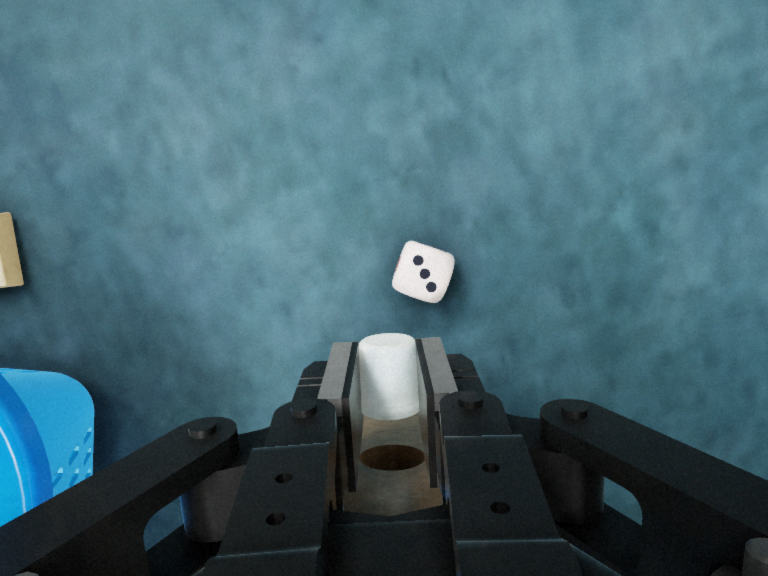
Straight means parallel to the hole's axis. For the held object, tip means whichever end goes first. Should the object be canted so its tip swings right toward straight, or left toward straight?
Left
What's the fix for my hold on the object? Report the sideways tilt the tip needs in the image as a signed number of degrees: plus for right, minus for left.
-2°
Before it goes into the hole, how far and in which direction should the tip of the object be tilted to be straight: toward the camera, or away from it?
5° toward the camera
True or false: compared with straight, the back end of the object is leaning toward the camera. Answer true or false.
true
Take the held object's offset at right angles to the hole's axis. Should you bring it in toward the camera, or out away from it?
Out away from it
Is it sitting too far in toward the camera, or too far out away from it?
Too far in toward the camera
